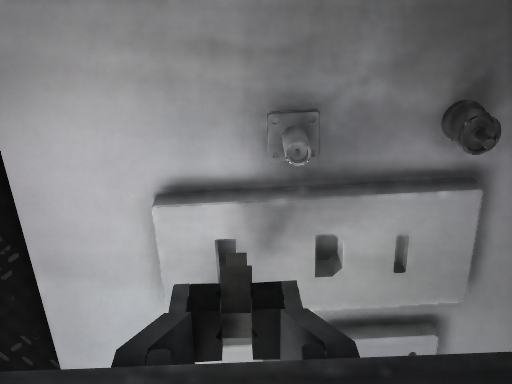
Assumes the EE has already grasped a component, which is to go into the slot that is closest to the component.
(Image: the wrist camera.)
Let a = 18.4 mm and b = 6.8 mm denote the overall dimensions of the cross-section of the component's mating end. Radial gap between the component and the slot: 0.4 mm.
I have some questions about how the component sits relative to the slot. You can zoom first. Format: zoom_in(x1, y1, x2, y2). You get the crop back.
zoom_in(170, 170, 350, 350)
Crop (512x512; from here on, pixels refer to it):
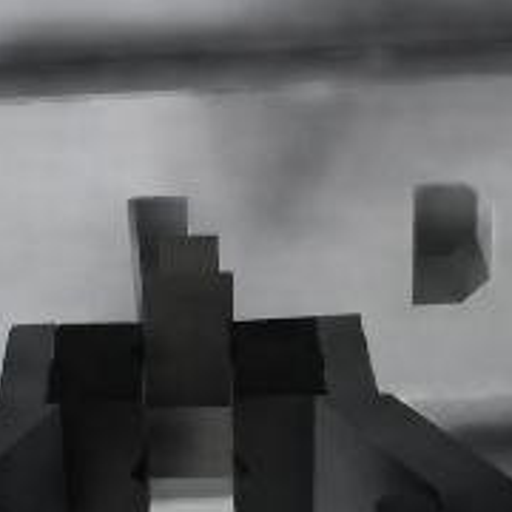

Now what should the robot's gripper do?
Roll the component 2° counterclockwise, as seen from its tail end. Shift the component 3.7 mm left and 3.5 mm away from the camera. Then slide it straight in.

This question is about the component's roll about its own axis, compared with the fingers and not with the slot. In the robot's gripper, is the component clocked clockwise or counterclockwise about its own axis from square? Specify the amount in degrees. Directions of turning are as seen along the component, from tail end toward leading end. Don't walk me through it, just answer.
1° clockwise

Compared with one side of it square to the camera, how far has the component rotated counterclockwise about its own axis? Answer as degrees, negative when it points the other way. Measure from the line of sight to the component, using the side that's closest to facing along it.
+1
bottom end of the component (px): (190, 298)
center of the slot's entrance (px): (161, 261)
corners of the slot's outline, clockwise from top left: (127, 198), (186, 195), (194, 321), (137, 324)
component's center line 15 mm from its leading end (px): (189, 378)
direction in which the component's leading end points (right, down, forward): [-0.03, -0.46, 0.89]
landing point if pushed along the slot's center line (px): (191, 239)
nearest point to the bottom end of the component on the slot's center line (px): (159, 321)
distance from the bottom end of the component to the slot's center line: 5.1 mm
